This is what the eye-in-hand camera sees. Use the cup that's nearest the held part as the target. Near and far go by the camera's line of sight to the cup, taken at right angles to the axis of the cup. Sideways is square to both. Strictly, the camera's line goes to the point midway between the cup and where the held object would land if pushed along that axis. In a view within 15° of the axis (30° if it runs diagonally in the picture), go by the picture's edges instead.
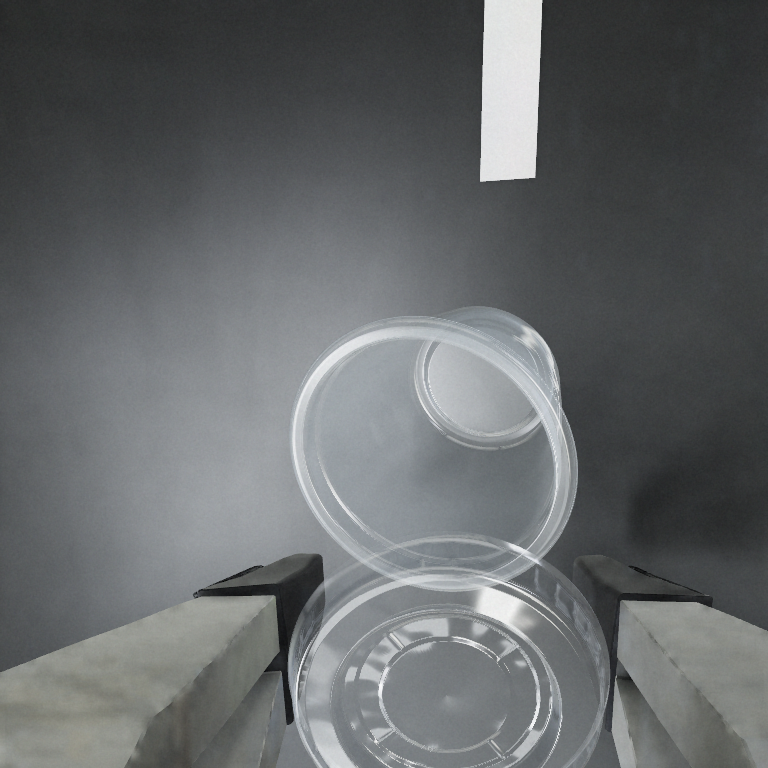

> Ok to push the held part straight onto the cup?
Not yet. Swing the held part's tail end 12° left and 10° farther from the camera, pivoting on its leading end. Move the held part 17.6 mm left and 25.1 mm closer to the camera. Then guide it straight on.
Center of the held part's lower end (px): (446, 676)
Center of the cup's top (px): (423, 464)
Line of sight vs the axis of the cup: 32°
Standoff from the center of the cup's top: 7.9 mm
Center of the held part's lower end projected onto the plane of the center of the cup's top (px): (461, 644)
